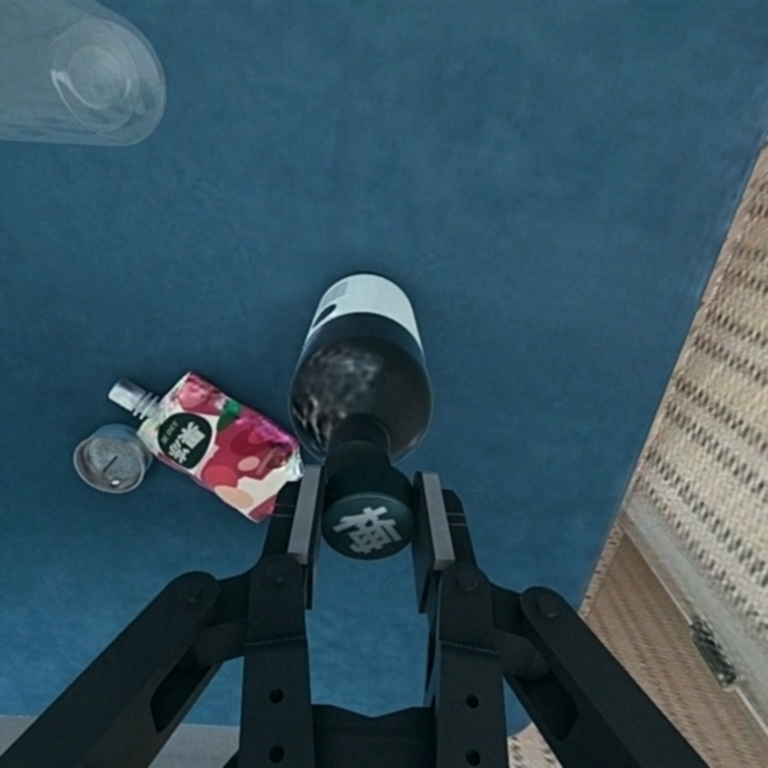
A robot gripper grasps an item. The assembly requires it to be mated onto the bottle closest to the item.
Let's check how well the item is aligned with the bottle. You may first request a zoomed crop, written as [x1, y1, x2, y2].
[320, 380, 470, 530]
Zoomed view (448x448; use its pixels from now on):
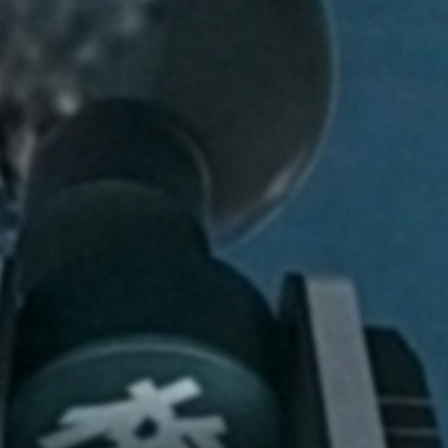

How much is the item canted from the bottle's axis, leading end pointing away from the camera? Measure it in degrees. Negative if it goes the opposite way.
-6

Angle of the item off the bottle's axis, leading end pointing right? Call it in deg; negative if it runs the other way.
-1

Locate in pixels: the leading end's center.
(145, 344)

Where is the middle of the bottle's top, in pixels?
(112, 265)

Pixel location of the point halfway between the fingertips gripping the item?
(146, 368)

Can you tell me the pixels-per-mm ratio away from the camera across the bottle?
6.9

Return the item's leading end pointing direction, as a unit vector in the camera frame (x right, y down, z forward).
[-0.03, -0.52, 0.86]

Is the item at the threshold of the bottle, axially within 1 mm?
No

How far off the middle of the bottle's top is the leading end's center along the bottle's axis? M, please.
0.0143 m

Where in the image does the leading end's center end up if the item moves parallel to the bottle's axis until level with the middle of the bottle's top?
(146, 269)

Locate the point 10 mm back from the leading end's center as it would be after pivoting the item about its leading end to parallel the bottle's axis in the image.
(144, 404)
